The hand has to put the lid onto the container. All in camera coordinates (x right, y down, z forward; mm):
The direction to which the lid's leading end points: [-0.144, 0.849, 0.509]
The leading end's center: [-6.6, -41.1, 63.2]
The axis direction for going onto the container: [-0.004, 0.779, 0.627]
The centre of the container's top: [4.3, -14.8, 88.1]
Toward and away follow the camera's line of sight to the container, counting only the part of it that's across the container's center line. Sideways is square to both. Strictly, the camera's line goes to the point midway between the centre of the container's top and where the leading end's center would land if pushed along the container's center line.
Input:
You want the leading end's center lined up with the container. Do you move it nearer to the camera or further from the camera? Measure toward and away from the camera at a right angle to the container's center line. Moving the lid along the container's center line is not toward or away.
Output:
further
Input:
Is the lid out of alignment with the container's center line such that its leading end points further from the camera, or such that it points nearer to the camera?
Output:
nearer
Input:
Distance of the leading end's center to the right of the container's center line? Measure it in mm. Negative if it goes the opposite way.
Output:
-11
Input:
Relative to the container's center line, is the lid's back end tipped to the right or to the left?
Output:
right
